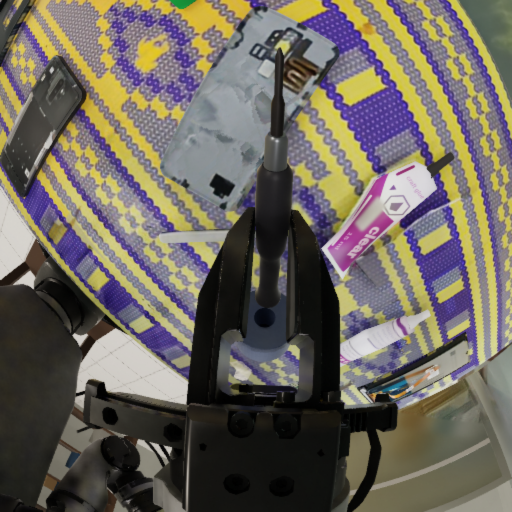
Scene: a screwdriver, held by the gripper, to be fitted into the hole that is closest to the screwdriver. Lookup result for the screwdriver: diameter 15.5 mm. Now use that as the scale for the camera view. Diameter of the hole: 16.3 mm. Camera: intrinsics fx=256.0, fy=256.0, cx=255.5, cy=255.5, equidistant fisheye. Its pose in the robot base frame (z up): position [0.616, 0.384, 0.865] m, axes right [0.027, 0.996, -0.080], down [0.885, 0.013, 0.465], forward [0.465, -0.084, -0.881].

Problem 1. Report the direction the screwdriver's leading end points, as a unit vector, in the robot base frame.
[0.91, -0.05, -0.42]

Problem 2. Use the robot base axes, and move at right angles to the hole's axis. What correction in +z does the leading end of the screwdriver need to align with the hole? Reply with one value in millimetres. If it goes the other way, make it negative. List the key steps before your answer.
Move right ≈ -0.7 mm, along [0.07, 1.00, 0.01]
Move away from the camera ≈ 4.4 mm, along [-0.41, 0.04, -0.91]
z: -0.7 × 0.01 + 4.4 × -0.91 = -4.0 mm
Answer: -4.0

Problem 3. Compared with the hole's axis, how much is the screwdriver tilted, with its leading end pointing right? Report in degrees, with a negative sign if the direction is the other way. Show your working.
Leading end at [267, 296]
50 mm back along its center line: [271, 243]
If it were straight, that would be at [272, 243]
The difference has a component of 1.4 px left
At about 2.23 px/mm, that's 1.4 / 2.23 = 0.6 mm
Its back end leans asin(0.6 / 50) = 1° that way, so its leading end points right
Answer: 1

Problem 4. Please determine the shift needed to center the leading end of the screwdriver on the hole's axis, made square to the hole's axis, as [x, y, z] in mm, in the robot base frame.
[-1.9, -0.5, -4.1]

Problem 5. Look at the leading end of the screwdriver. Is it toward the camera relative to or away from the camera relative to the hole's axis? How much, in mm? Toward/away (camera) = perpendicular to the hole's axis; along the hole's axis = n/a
toward, 4.4 mm

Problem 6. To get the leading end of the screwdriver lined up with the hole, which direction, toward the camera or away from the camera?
away

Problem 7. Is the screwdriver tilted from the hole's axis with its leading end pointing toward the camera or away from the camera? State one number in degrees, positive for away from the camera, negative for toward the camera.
0
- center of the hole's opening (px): [264, 317]
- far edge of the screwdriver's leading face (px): [268, 285]
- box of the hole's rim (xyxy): [253, 307, 275, 327]
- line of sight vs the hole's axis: 24 degrees
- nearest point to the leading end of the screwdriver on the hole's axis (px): [267, 290]
